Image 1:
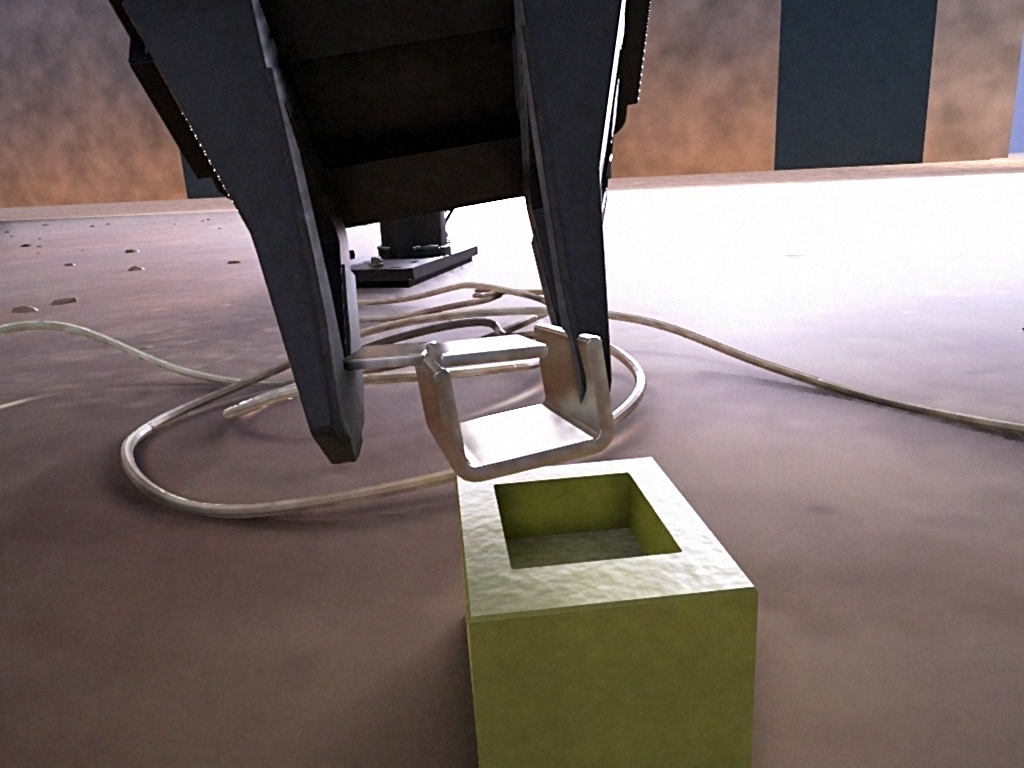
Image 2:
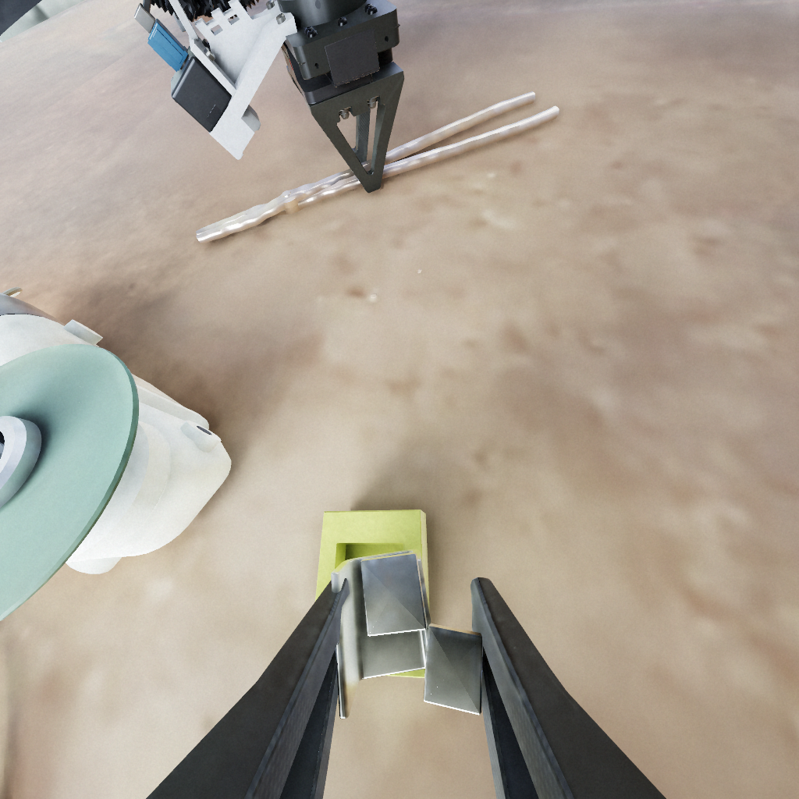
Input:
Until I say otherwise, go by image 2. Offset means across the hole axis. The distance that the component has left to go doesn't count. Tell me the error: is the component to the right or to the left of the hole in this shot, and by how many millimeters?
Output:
To the right, 10.2 millimeters

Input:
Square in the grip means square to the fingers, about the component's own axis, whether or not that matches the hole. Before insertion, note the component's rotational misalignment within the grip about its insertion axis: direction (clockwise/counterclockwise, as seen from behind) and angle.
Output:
Counterclockwise, 9°

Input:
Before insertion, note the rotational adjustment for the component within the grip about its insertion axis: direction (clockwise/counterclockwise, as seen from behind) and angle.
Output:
Clockwise, 9°

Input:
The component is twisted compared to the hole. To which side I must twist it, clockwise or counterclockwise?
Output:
Clockwise

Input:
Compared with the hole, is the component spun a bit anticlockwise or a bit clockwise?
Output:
anticlockwise

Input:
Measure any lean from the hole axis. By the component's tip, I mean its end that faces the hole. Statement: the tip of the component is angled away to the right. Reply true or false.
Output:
false

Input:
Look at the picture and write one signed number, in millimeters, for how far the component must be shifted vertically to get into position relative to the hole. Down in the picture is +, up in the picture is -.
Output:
-2.0 mm

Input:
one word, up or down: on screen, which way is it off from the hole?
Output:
down

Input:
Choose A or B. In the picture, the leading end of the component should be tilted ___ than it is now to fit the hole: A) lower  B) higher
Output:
A
